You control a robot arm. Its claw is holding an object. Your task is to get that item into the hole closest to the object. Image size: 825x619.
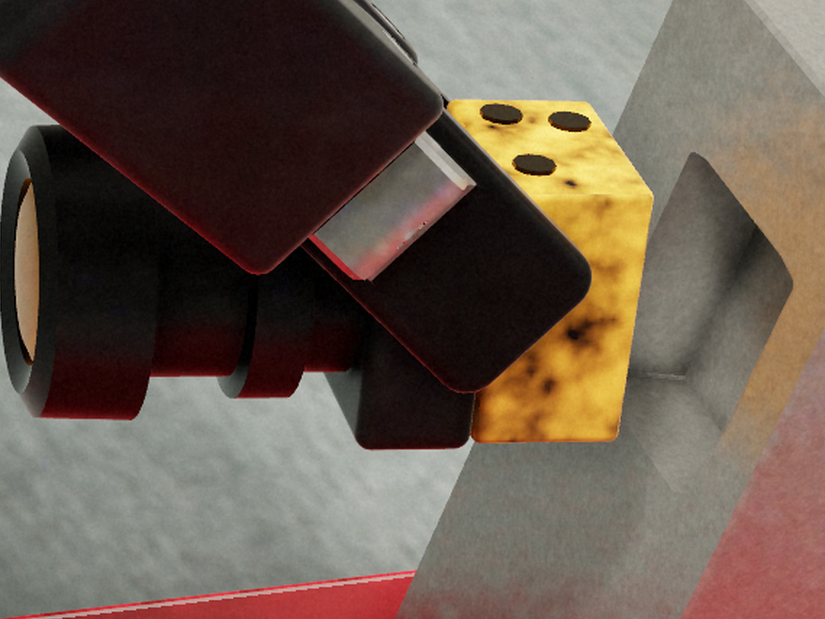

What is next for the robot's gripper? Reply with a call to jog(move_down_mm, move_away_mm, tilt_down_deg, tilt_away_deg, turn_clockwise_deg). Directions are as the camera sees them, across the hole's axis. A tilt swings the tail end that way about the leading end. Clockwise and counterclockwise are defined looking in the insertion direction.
jog(5.7, -3.1, -6, -15, 9)
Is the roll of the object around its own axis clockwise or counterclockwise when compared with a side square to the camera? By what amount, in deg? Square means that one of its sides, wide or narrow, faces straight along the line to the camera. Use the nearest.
Clockwise, 25°
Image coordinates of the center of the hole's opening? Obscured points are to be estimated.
(689, 325)
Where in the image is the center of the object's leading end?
(604, 270)
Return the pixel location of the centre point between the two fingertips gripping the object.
(487, 274)
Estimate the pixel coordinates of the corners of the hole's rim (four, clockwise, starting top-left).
(694, 143), (798, 278), (685, 509), (589, 370)
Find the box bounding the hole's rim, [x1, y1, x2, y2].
[589, 143, 798, 509]
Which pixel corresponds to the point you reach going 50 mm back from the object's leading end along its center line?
(196, 269)
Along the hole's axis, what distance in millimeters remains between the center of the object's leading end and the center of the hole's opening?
11.1 mm
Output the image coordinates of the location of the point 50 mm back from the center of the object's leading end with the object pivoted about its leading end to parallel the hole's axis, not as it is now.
(237, 229)
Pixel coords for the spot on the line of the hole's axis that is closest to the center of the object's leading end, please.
(613, 318)
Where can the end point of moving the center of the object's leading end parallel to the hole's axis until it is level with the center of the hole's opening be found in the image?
(680, 278)
